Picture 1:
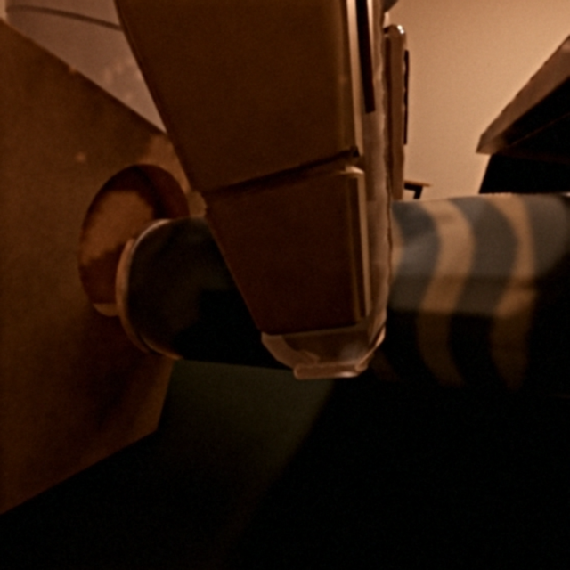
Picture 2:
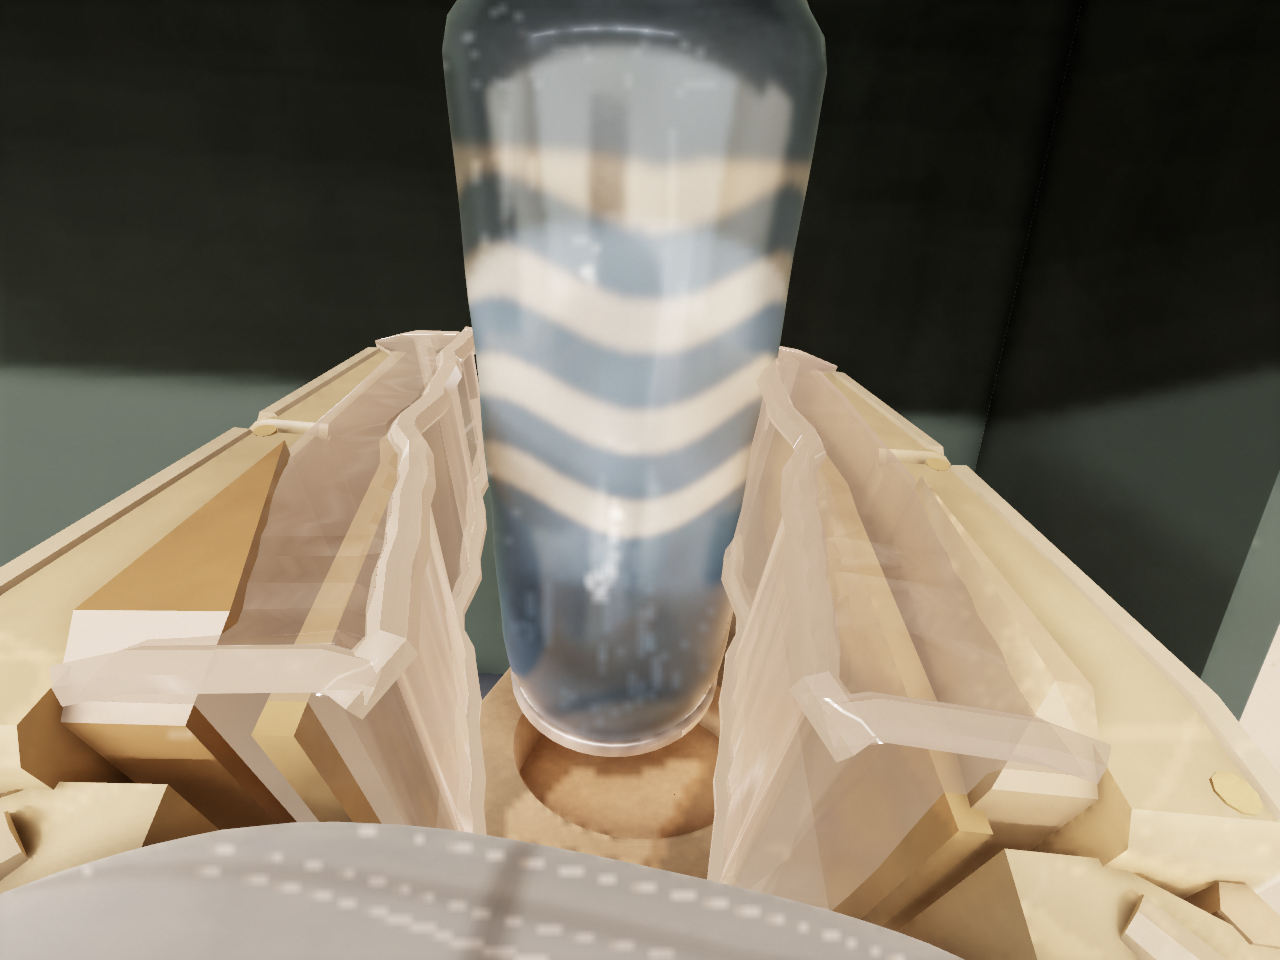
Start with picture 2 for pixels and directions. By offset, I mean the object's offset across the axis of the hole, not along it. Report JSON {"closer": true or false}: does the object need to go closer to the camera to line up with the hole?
{"closer": true}
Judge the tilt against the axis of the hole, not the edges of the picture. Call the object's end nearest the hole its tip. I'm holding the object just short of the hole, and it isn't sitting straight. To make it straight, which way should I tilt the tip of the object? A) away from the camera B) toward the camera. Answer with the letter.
B
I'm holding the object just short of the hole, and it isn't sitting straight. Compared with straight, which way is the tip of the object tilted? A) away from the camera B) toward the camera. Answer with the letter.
A
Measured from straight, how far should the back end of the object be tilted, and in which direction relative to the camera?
14°, away from the camera
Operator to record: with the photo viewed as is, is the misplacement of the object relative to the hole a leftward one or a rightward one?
Leftward
